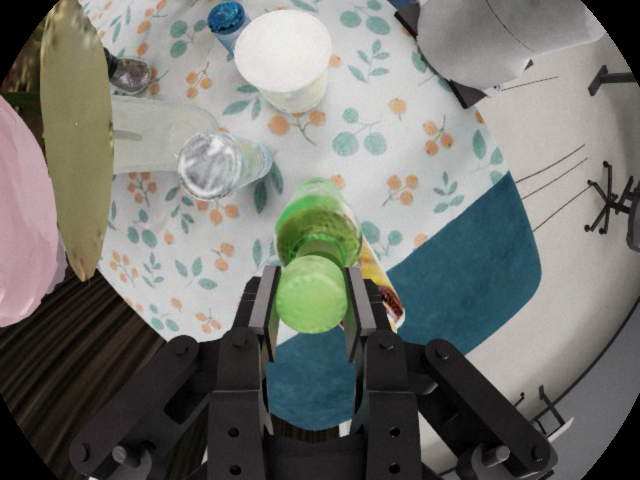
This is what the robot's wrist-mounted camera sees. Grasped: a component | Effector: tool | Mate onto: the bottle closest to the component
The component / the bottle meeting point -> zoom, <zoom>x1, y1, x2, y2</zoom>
<zoom>250, 210, 360, 320</zoom>
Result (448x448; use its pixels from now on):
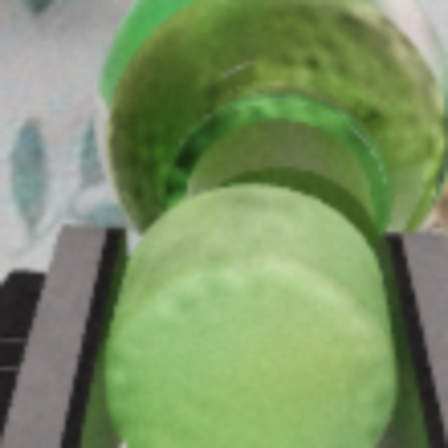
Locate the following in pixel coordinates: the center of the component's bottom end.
(253, 305)
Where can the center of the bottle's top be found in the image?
(279, 263)
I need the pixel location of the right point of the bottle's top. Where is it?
(383, 263)
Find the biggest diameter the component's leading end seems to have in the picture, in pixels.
262 px
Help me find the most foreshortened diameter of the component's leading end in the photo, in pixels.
227 px
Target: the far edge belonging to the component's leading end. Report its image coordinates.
(253, 411)
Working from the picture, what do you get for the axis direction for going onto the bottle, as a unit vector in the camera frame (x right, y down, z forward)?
[-0.01, -0.34, 0.94]
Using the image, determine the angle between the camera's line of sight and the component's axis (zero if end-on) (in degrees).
30°
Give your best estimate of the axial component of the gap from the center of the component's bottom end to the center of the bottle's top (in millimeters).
14.9 mm
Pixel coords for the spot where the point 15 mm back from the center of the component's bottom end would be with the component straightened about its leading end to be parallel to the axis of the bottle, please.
(251, 381)
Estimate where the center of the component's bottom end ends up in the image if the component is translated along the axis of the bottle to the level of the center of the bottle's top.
(255, 245)
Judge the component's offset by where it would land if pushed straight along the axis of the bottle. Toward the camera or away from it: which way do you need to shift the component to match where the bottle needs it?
Away
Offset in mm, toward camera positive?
2.6 mm
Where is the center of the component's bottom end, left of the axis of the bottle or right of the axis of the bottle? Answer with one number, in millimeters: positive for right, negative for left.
-3.0
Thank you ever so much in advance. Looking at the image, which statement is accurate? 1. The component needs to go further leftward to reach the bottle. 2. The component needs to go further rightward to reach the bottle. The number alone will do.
2
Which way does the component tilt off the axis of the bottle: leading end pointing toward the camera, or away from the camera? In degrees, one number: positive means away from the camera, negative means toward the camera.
1
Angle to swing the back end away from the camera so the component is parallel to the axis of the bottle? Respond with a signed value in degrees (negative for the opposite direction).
1
